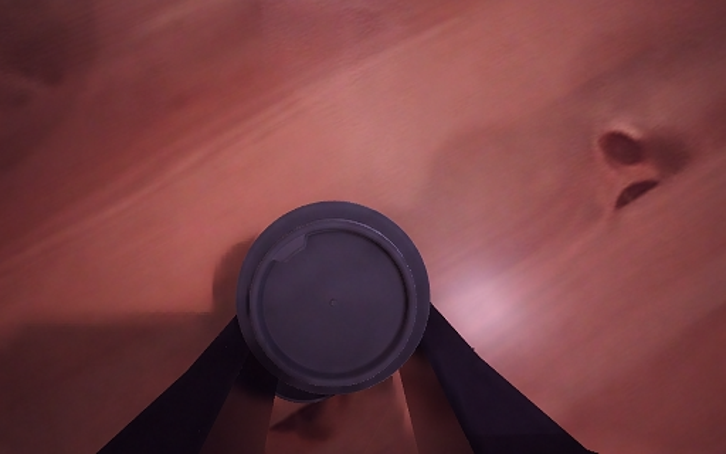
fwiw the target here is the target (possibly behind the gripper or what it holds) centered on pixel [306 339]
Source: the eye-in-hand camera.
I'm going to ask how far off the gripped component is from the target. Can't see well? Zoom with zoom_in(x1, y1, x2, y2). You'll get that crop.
zoom_in(160, 144, 470, 454)
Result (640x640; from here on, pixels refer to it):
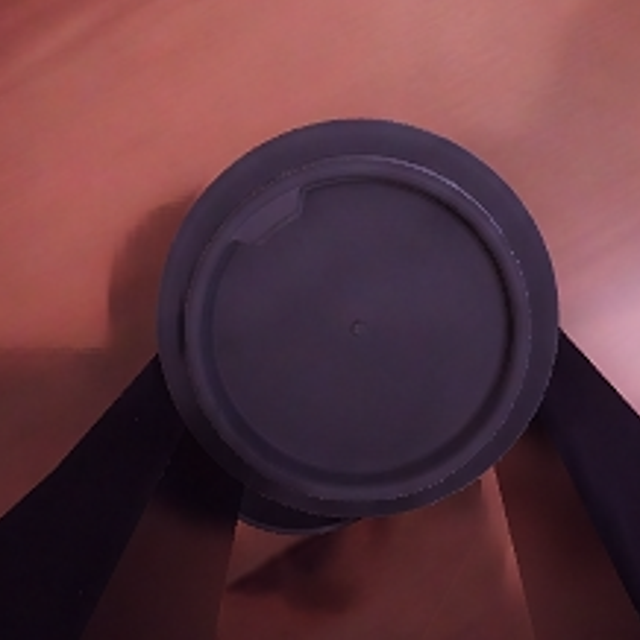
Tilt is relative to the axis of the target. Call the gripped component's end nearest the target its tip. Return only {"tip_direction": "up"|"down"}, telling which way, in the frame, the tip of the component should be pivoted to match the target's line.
{"tip_direction": "down"}
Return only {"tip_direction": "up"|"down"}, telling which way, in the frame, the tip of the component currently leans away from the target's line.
{"tip_direction": "up"}
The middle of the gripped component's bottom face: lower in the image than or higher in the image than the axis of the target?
Higher
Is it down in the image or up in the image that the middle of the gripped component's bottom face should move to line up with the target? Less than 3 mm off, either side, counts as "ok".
Down
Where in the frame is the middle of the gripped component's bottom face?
(360, 314)
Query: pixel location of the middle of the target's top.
(302, 404)
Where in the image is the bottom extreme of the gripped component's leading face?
(359, 508)
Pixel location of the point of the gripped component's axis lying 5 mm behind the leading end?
(359, 325)
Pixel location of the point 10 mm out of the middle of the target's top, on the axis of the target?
(295, 413)
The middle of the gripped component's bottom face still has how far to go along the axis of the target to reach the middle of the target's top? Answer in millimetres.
Unclear when looking along the axis: probably 24 to 36 mm. A look from the side would help.
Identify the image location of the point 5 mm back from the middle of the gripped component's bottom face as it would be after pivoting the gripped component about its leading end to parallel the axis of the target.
(359, 314)
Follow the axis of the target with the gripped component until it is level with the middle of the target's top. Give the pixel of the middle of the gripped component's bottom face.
(364, 314)
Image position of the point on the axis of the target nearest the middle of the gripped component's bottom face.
(277, 435)
